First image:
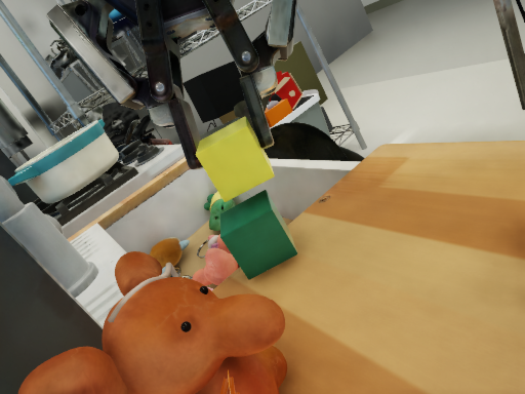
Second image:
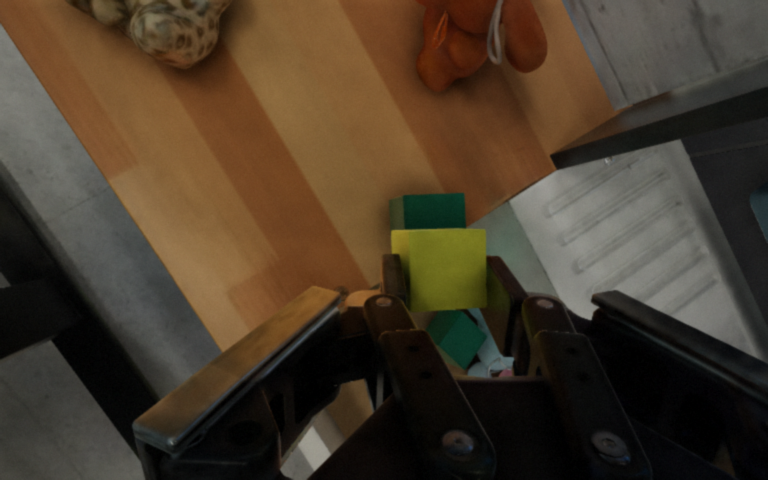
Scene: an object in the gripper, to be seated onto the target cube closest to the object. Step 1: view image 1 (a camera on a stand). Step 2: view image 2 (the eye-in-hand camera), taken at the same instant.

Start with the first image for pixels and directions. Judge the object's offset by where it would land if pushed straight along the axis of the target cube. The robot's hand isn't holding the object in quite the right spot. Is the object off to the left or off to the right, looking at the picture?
It's off to the right.
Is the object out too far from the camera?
Yes
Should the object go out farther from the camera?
No
